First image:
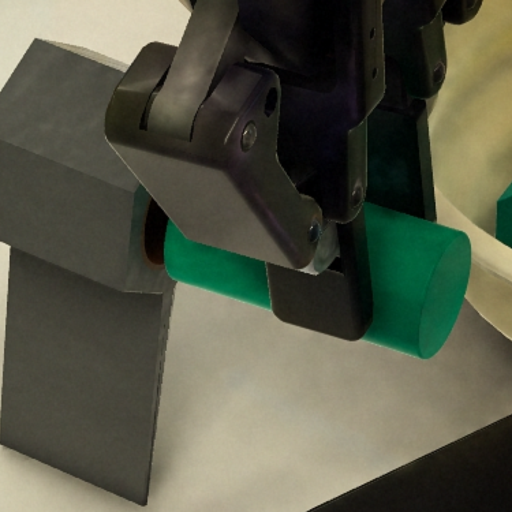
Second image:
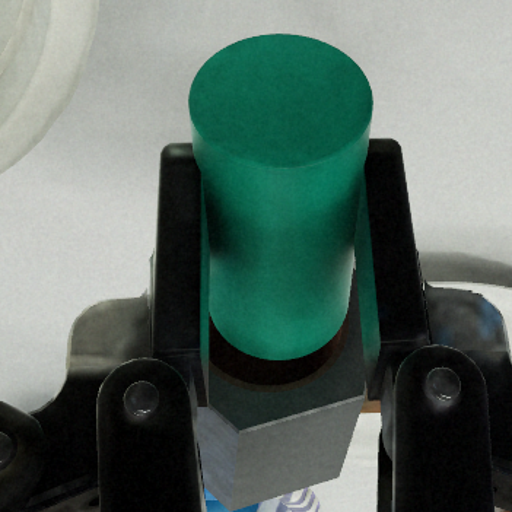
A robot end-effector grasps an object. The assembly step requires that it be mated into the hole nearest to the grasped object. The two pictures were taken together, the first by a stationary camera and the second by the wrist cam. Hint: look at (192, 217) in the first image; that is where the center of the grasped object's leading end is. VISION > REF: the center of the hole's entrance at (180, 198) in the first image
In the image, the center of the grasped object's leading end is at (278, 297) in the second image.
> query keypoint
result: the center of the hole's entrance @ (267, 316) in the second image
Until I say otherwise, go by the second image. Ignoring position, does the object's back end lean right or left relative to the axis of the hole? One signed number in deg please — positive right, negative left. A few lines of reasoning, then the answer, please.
Leading end at (278, 297)
50 mm back along its center line: (280, 135)
If it were straight, that would be at (303, 129)
The difference has a component of 21.5 px left
At about 6.21 px/mm, that's 21.5 / 6.21 = 3.5 mm
Its back end leans asin(3.5 / 50) = 4° that way, so its leading end points right
Answer: -4

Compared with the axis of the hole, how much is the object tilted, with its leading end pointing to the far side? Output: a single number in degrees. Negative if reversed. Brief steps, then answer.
If it were straight, the object would be seen about 32° from end-on
It's seen about 31° from end-on
Its back end leans 32 - 31 = 1° to the near side, so its leading end points to the far side
Answer: 1

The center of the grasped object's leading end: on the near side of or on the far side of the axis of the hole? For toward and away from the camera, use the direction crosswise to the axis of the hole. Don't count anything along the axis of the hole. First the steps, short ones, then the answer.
The second image: leading end at (278, 297), hole at (267, 316)
The first image: leading end at (192, 217), hole at (180, 198)
Let g be the gap along the axis, d the offset away from the second image's camera, and s the offset to the right in the second image
s ≈ 1.6 mm
In the second image it looks 4.0 mm out along the axis: 0.52 g + 0.85 d - 0.01 s = 4.0
In the first image it looks 3.8 mm out along the axis: 0.92 g + 0.25 d - 0.29 s = 3.8
Solving: g = 4.0 mm, d = 2.3 mm
Answer: far side
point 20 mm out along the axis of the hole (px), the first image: (261, 230)
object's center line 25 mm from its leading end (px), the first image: (297, 250)
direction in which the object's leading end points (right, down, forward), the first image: [-0.89, -0.29, 0.36]
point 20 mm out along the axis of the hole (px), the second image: (275, 260)
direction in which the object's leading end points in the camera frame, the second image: [-0.03, 0.65, 0.76]
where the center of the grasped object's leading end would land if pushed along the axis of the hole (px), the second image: (276, 307)
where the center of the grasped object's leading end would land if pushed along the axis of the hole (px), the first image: (176, 210)
